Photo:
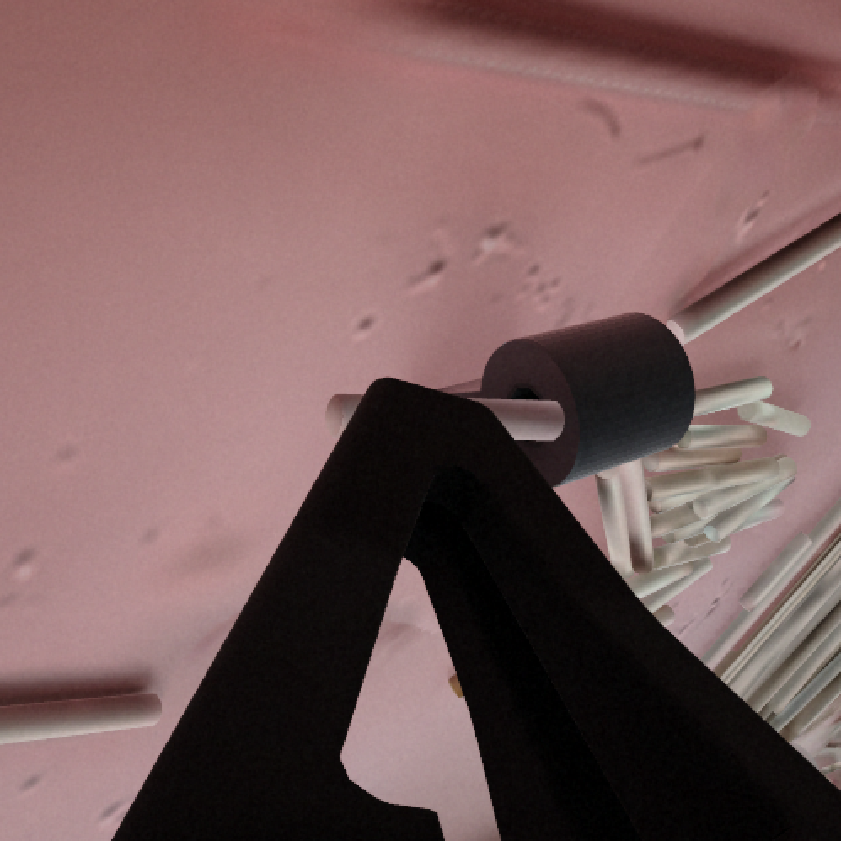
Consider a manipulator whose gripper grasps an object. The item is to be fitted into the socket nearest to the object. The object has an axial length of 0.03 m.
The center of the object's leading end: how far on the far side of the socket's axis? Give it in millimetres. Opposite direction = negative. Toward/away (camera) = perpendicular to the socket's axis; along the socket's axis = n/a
-7.5
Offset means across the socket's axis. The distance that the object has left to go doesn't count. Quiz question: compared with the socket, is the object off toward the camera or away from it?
Toward it
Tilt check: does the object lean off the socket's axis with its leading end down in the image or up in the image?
Down
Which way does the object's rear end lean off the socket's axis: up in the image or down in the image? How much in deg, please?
Up, 14°
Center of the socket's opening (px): (527, 415)
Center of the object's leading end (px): (554, 420)
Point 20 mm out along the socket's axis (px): (401, 451)
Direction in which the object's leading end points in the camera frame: [0.81, 0.02, 0.58]
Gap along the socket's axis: 2.0 mm
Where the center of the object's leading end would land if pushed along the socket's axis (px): (566, 416)
